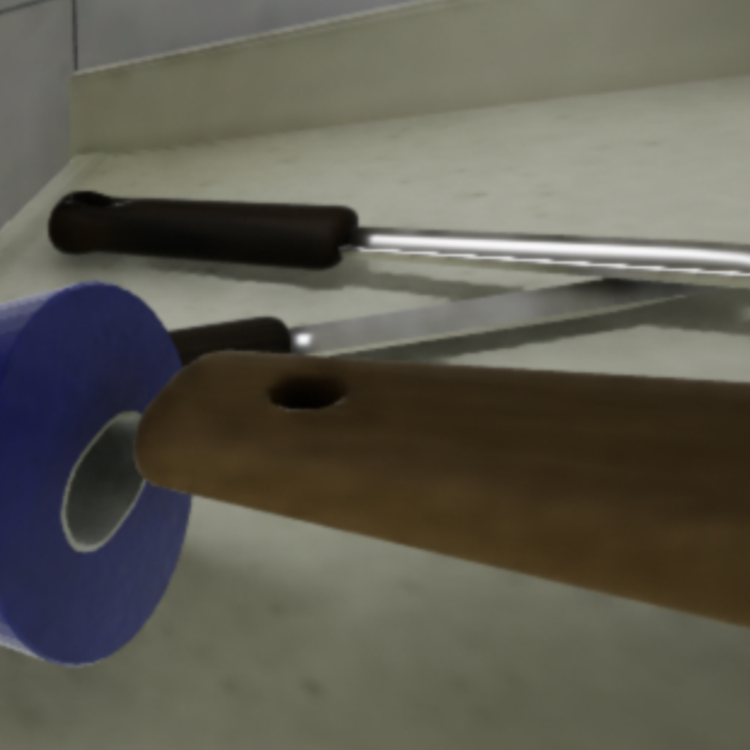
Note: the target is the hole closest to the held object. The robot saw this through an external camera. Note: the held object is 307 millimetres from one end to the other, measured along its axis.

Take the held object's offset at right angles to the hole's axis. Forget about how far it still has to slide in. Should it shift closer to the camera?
No
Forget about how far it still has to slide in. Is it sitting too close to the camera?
Yes
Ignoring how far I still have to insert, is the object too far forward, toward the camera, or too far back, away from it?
It's too far forward.
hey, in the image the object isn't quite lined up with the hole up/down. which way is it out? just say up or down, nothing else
up
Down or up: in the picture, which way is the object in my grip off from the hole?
up
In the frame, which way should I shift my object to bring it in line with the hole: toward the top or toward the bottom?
bottom
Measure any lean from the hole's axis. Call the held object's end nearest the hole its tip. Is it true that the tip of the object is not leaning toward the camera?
No
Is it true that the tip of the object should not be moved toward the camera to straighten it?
Yes
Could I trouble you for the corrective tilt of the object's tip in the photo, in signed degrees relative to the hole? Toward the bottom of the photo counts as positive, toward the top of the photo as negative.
+11°
